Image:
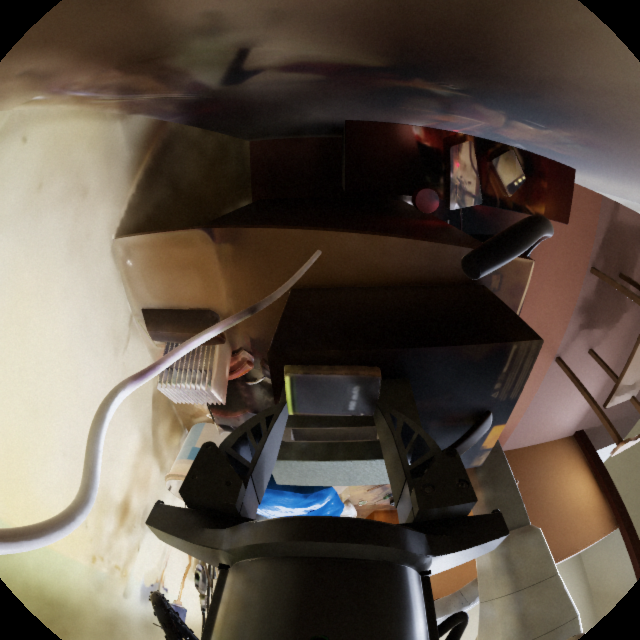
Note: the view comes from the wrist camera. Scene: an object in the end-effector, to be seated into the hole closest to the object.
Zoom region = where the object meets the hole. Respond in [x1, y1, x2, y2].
[260, 340, 430, 510]
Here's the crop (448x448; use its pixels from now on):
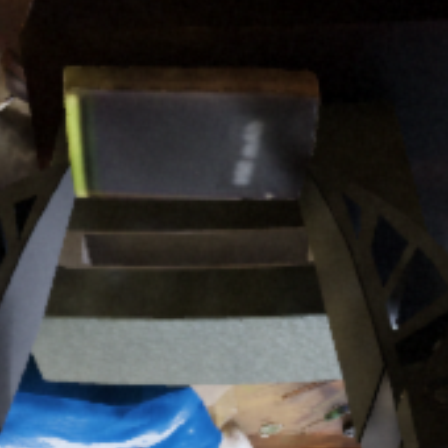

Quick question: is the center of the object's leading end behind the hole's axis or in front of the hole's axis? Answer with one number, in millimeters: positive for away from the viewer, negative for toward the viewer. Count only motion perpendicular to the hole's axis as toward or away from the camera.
2

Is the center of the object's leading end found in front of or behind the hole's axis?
Behind

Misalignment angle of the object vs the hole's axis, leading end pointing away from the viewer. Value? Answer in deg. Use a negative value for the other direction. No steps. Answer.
1
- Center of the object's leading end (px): (190, 193)
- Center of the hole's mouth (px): (196, 249)
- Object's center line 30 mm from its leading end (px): (186, 105)
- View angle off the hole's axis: 37°
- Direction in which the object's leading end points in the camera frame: [0.06, 0.86, 0.51]
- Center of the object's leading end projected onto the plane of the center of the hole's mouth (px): (195, 244)
